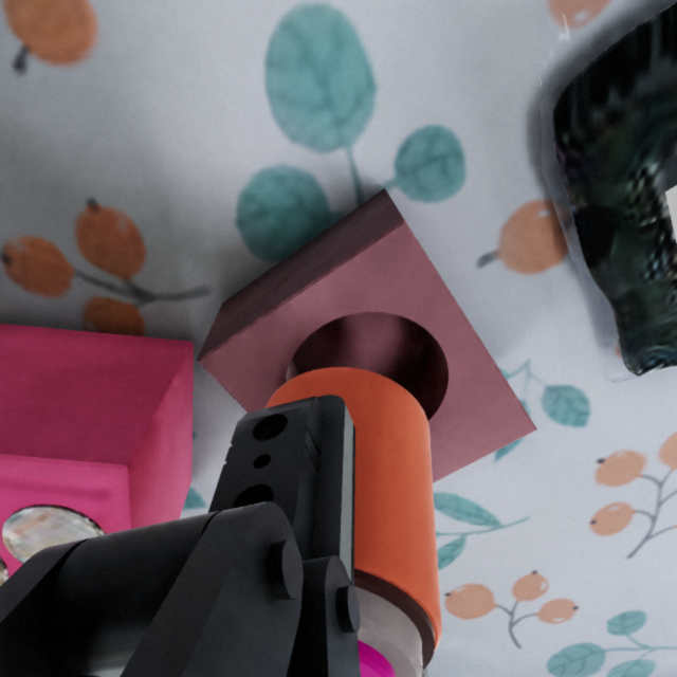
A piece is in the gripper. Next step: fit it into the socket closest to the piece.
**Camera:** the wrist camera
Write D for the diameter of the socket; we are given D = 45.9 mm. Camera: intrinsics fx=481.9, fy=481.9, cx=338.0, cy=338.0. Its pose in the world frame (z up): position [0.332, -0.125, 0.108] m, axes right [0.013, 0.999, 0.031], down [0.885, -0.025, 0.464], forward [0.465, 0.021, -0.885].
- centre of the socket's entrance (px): [367, 385]
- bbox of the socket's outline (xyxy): [286, 312, 448, 447]
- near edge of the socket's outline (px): [360, 311]
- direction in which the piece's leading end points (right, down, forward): [0.12, -0.54, 0.83]
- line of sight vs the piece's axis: 44 degrees
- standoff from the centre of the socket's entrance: 10 mm
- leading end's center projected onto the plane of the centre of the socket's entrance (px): [343, 408]

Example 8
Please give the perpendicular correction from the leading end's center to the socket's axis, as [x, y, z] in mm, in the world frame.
[-7.6, 6.7, 0.0]

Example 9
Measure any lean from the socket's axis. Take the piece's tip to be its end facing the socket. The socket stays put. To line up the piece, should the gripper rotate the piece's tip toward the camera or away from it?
Rotate the tip 4° away from the camera.

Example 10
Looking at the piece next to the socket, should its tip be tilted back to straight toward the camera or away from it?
Its tip should be tilted back away from the camera.

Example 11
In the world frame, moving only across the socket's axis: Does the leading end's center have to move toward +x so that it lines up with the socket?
no

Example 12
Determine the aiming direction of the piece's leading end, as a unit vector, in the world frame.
[-0.09, 0.15, -0.98]

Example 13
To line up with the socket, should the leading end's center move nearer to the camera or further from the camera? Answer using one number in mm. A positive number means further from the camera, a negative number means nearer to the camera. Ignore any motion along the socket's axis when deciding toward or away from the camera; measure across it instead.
-7

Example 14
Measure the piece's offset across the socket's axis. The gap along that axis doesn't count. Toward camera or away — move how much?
7 mm toward the camera.

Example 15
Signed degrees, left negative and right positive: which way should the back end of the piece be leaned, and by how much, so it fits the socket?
+9°

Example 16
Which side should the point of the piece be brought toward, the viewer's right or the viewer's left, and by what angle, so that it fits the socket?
The viewer's left, 9°
